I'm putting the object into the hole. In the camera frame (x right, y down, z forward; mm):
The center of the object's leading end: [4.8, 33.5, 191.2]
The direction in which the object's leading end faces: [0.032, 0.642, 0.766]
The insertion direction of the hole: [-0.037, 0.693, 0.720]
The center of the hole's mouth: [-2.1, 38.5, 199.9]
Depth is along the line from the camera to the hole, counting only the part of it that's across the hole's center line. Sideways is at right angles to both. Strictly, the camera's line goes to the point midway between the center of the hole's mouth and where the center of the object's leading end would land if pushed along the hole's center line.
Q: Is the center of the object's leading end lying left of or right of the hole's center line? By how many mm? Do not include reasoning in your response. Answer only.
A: right, 6.7 mm
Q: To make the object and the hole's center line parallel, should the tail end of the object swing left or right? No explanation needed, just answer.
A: right
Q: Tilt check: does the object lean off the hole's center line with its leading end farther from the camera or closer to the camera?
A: farther
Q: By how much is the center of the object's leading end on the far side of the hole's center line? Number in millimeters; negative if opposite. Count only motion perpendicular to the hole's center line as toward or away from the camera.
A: -1.9
